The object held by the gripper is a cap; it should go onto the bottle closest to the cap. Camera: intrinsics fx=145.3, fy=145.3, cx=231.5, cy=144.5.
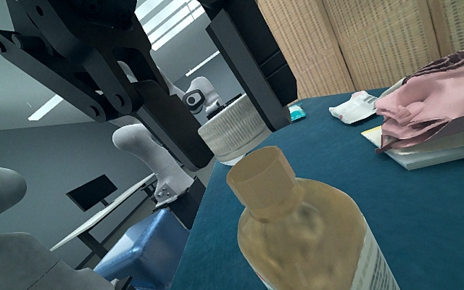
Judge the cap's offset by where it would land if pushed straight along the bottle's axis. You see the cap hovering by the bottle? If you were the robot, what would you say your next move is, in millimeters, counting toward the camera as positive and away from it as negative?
+3.8 mm
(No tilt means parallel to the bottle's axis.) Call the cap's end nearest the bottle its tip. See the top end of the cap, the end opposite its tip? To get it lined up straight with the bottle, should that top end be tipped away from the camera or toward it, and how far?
Away from the camera, 3 degrees.
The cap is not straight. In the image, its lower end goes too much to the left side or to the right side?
right
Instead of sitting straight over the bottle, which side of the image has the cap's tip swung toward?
Right
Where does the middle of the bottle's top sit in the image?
(251, 163)
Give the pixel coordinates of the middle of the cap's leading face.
(246, 138)
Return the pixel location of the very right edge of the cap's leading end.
(276, 116)
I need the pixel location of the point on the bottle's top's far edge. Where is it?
(247, 154)
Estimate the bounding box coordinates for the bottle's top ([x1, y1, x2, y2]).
[226, 145, 280, 184]
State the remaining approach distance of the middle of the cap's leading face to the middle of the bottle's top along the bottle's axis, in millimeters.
11.9 mm
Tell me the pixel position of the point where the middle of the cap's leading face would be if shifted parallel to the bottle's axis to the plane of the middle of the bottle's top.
(257, 156)
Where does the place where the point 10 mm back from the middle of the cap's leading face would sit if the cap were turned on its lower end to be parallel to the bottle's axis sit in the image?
(236, 122)
